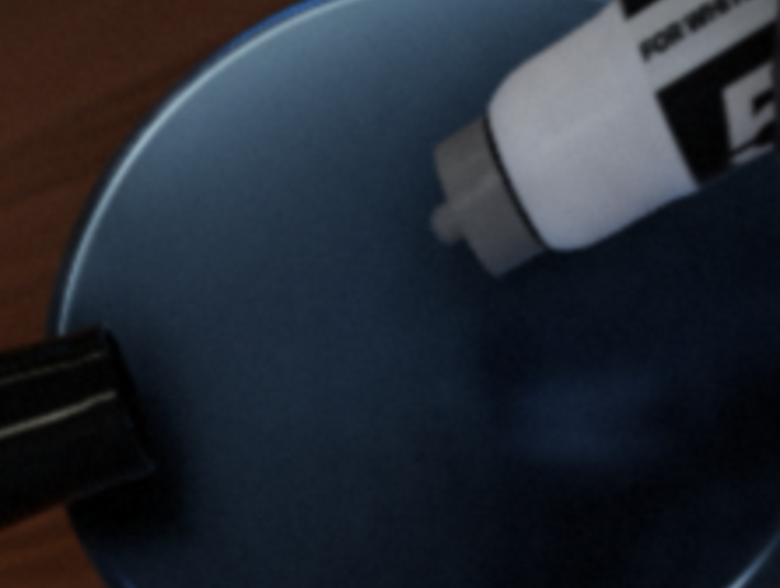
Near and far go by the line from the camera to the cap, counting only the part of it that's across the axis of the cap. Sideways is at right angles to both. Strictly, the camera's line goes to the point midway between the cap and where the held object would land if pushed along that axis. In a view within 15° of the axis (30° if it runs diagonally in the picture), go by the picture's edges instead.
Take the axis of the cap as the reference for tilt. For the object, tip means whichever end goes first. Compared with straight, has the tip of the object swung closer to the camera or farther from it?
farther
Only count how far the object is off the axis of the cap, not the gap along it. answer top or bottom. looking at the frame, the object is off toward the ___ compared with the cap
top
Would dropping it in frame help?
Yes
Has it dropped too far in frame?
No
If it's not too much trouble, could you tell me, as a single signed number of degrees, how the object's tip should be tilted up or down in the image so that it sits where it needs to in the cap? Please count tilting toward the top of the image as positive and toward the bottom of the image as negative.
+12°
